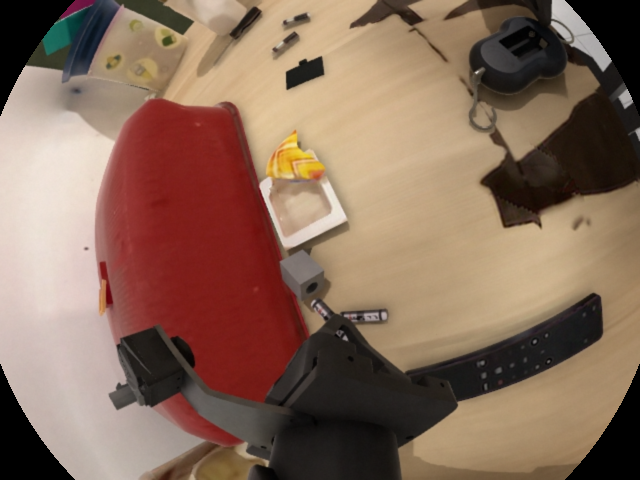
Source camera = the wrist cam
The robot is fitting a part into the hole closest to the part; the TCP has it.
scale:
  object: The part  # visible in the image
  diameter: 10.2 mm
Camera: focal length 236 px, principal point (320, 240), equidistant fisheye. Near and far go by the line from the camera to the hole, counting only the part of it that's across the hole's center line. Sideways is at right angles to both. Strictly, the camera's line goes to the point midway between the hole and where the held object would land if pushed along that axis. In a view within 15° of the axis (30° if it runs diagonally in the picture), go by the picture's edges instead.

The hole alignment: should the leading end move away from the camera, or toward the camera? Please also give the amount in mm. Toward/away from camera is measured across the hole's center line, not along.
2 mm toward
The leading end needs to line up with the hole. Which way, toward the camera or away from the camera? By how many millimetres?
2 mm toward
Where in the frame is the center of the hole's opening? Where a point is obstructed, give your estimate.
(312, 287)
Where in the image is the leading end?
(314, 300)
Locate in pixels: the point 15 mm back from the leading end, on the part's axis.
(326, 313)
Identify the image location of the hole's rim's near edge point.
(309, 285)
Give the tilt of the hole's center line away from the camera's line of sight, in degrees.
61
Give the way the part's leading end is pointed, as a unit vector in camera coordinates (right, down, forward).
[-0.62, -0.53, 0.58]
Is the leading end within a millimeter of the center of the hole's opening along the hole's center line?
No
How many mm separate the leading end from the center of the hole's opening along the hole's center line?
9 mm
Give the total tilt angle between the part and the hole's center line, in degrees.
0
